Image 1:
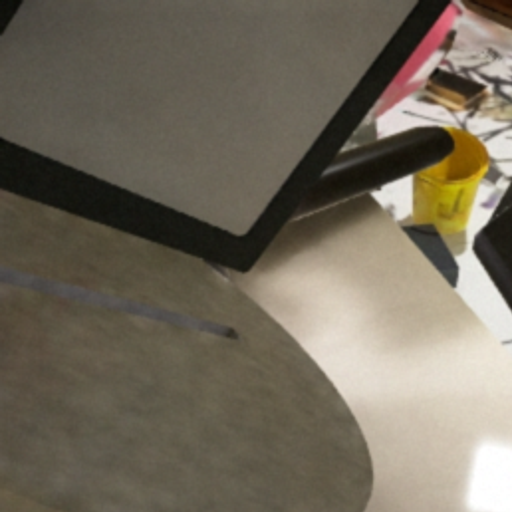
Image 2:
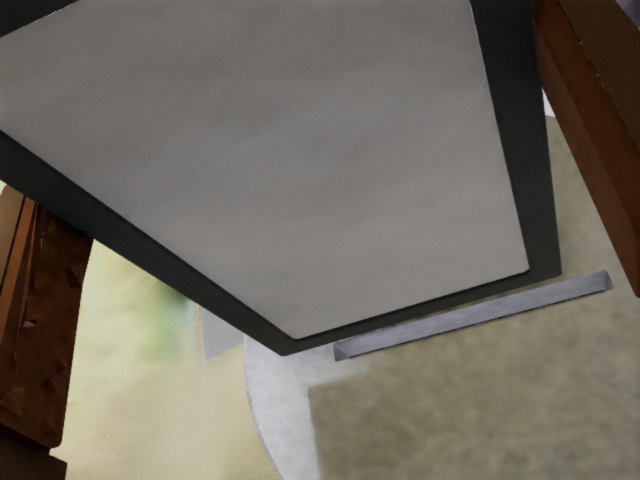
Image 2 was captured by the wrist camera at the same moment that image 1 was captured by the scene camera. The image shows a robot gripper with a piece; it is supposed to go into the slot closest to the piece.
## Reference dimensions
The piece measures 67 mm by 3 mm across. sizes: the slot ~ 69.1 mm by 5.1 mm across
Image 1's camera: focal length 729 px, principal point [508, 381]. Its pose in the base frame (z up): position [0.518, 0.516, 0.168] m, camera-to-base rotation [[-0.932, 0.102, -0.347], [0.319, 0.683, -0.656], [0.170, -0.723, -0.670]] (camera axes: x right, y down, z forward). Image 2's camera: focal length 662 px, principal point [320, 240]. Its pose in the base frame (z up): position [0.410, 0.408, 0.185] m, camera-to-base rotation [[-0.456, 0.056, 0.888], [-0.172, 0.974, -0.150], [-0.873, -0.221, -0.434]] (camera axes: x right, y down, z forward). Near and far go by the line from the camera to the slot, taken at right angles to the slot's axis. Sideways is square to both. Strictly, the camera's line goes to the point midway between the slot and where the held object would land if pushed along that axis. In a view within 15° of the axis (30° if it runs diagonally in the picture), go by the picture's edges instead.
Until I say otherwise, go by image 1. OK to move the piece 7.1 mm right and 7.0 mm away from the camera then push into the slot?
Yes. It's already straight, so go ahead.
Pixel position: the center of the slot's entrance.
[102, 299]
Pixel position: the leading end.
[100, 220]
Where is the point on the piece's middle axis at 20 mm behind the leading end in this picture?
[169, 122]
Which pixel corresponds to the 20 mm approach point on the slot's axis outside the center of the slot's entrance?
[165, 212]
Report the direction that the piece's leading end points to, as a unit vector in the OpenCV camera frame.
[-0.64, 0.75, 0.16]
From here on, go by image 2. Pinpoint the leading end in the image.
[413, 312]
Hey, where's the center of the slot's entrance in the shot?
[465, 317]
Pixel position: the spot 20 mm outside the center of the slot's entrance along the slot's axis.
[451, 289]
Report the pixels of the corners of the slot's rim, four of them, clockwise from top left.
[332, 343], [606, 269], [614, 288], [335, 362]
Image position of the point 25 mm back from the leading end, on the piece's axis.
[384, 274]
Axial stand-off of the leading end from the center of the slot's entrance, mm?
14.5 mm
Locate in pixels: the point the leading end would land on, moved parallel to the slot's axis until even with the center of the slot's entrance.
[426, 331]
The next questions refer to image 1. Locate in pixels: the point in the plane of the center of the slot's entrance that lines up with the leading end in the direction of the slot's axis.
[52, 289]
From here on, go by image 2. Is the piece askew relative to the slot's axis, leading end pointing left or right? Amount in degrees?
0 degrees
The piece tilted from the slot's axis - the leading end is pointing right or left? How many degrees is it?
0 degrees
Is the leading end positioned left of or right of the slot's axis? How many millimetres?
9.8 mm left
